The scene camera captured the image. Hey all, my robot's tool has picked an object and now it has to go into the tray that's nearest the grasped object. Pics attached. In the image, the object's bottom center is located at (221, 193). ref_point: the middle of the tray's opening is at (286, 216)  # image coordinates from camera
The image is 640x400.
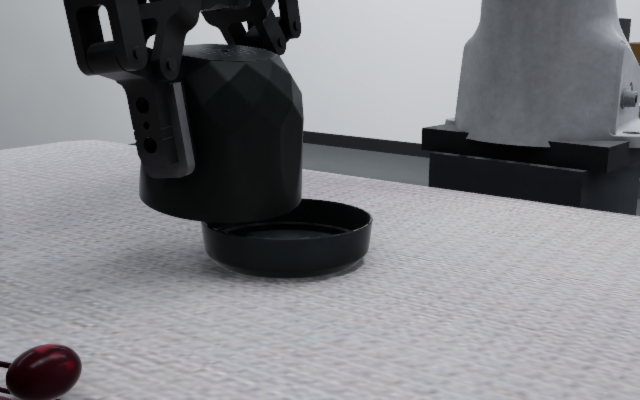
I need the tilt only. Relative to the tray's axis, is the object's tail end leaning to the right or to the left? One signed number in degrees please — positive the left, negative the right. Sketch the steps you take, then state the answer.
Bottom at (221, 193)
50 mm back along its center line: (224, 86)
If it were straight, that would be at (219, 84)
The difference has a component of 5.6 px to the right
At about 2.26 px/mm, that's 5.6 / 2.26 = 2.5 mm
Its tail end leans asin(2.5 / 50) = 3° that way, so its bottom points to the left
Answer: -3
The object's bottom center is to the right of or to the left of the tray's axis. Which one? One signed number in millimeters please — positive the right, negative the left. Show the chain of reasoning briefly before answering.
Bottom at (221, 193), tray at (286, 216)
Gap along the axis ≈ 12.2 mm
Pushed straight in, it lands at (221, 219)
Its miss has a component of 65.3 px to the left
Scale that way ≈ 2.14 px/mm
Offset = 65.3 / 2.14 = 30.5 mm
Answer: -30.5
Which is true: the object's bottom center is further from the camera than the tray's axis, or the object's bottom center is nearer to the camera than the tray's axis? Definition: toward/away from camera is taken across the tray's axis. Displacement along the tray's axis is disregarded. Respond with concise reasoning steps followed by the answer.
Bottom at (221, 193), tray at (286, 216)
Gap along the axis ≈ 12.2 mm
Pushed straight in, it lands at (221, 219)
Its miss has a component of 2.0 px nearer to the camera
Scale that way ≈ 0.51 px/mm
Offset = 2.0 / 0.51 = 3.9 mm
Answer: nearer
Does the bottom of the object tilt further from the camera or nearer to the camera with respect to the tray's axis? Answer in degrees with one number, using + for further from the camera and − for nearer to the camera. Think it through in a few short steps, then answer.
If it were straight, the object would be seen about 78° from end-on
It's seen about 71° from end-on
Its tail end leans 78 - 71 = 7° nearer to the camera, so its bottom points further from the camera
Answer: 7
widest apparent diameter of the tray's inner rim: 166 px
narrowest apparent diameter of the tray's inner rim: 39 px
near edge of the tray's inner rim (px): (290, 238)
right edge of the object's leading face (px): (301, 196)
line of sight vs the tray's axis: 76°
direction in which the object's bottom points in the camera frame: [-0.07, 0.94, 0.33]
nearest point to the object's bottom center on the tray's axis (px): (287, 191)
